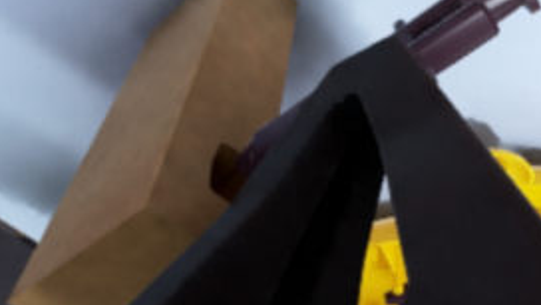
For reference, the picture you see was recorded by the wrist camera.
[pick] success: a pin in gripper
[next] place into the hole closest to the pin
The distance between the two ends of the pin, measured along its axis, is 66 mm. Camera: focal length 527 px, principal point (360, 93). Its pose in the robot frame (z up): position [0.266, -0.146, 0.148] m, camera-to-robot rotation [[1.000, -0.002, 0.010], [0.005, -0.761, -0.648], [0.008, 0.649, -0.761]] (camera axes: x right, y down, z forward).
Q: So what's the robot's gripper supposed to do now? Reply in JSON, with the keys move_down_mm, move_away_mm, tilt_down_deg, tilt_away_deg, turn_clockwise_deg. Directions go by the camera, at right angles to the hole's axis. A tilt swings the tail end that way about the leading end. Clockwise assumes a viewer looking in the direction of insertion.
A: {"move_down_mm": -0.3, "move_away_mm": 1.9, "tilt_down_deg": 1, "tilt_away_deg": -10, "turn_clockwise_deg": 0}
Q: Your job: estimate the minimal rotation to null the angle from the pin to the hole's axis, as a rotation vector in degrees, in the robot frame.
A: [6, -7, 5]
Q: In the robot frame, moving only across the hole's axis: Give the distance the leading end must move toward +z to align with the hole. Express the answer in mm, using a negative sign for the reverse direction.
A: -1.7
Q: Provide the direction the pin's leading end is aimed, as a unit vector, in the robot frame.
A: [-0.80, -0.58, 0.16]
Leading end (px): (244, 169)
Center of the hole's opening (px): (233, 175)
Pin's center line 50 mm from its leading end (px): (469, 15)
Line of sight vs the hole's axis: 49°
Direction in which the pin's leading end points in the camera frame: [-0.80, 0.54, 0.25]
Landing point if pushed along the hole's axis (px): (228, 180)
